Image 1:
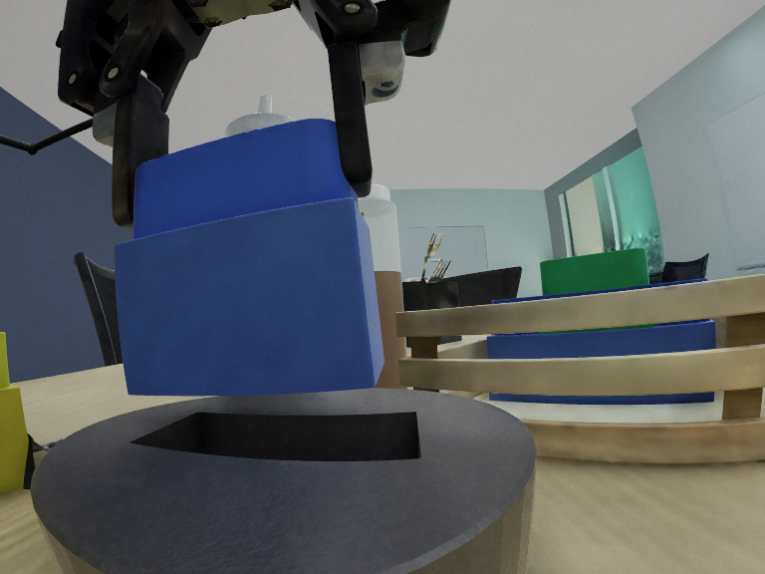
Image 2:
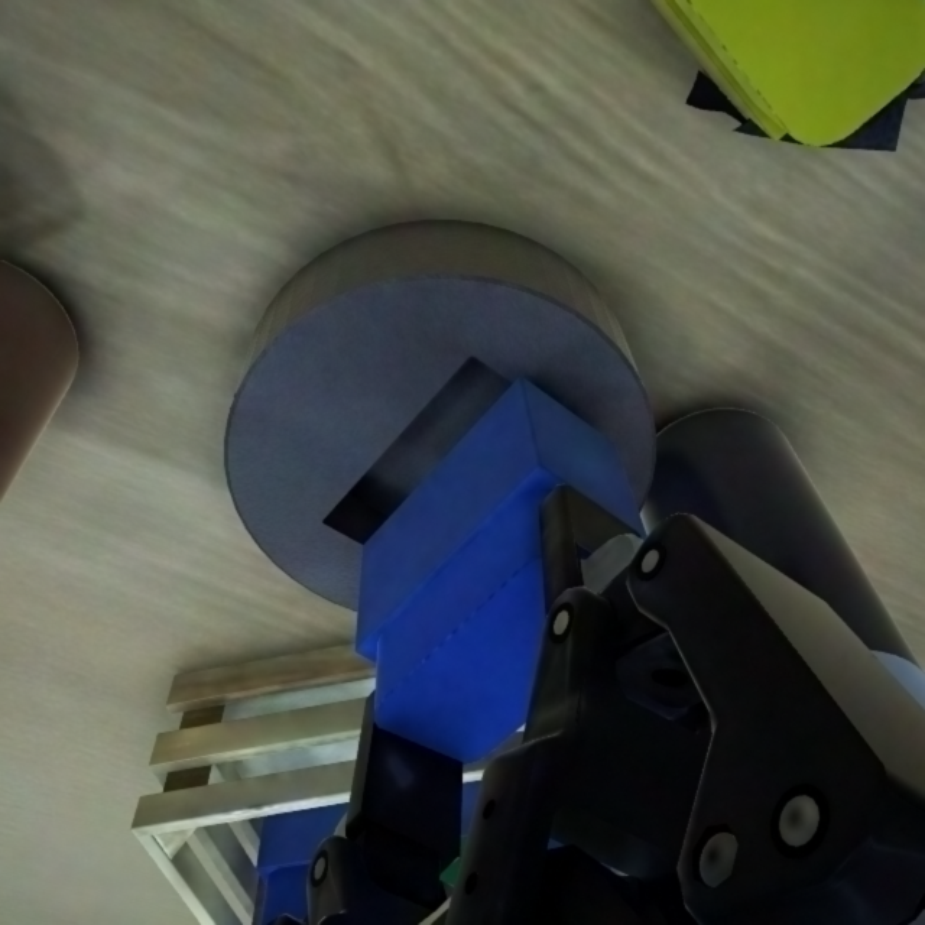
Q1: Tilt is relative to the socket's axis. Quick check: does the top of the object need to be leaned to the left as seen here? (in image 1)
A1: No.
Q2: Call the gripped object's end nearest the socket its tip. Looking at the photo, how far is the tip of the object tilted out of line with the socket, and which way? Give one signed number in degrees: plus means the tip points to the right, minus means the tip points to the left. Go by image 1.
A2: 3°
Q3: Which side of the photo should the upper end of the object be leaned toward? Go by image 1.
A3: The right.
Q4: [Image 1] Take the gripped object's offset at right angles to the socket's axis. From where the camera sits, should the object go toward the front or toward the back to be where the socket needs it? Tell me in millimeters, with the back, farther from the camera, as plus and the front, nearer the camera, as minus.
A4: -9.8 mm
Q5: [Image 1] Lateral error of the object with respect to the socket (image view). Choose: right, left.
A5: Left
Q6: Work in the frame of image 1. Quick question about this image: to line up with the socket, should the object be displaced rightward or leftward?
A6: It should be displaced rightward.
